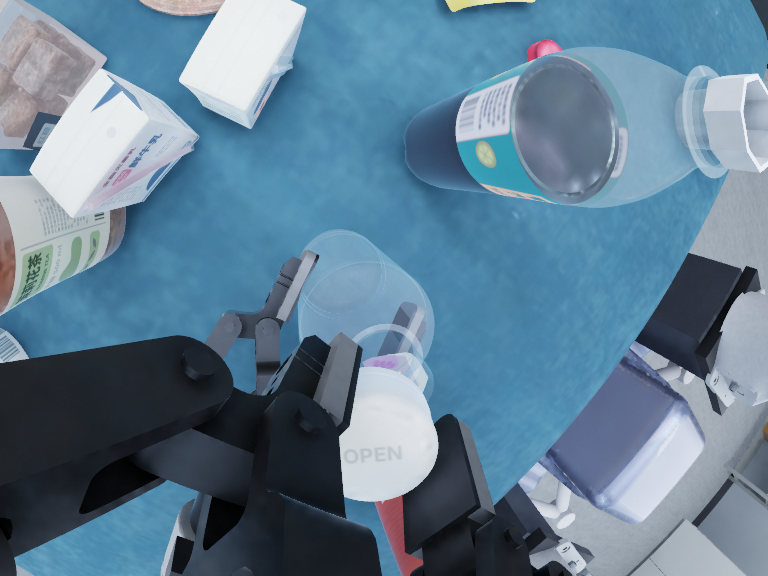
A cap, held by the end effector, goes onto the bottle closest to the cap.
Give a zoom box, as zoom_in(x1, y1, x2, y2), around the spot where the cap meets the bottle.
zoom_in(230, 280, 480, 530)
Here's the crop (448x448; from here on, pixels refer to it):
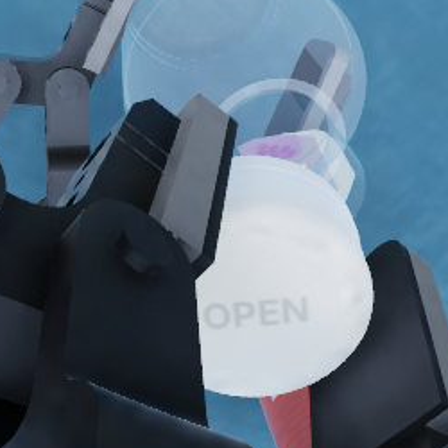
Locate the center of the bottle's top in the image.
(276, 150)
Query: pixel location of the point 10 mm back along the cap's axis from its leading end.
(253, 286)
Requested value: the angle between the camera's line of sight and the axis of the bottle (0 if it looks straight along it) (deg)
29.9°
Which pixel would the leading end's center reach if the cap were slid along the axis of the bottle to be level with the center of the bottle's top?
(217, 151)
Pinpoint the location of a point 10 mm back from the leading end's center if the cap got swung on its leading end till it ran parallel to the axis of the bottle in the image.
(264, 291)
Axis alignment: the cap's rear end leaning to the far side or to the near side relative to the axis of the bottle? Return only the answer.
Near side
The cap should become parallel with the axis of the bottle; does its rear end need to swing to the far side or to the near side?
Far side
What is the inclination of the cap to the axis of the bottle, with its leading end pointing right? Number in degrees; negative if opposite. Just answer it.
6.2
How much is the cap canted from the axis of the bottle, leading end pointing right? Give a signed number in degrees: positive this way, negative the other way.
6.2
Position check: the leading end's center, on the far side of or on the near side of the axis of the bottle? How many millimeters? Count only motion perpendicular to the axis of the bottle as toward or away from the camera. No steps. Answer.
Near side, 4.8 mm
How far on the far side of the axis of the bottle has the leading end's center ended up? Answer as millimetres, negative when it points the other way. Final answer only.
-4.8
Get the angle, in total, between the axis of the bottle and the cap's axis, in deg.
10.7°
